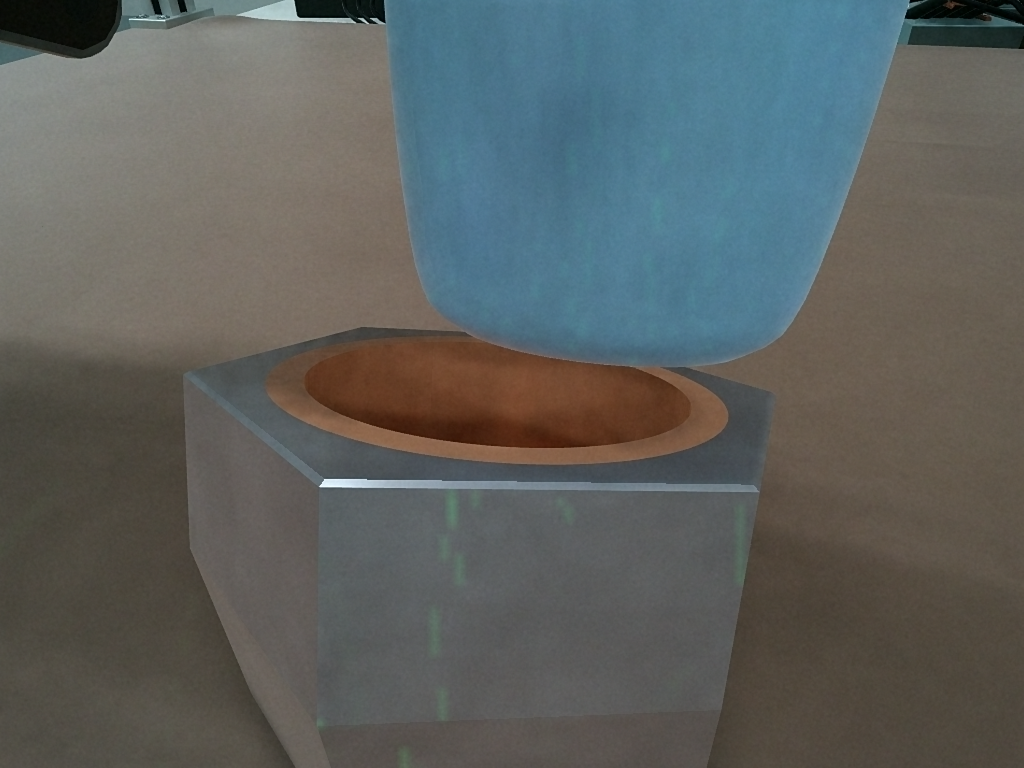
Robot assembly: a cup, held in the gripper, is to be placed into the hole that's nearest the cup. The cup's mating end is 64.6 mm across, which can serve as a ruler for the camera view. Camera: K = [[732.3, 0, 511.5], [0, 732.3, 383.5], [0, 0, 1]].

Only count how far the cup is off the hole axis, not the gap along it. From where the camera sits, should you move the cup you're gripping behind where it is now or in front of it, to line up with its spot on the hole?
Behind
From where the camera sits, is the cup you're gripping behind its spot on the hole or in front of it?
In front
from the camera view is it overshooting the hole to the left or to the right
to the right
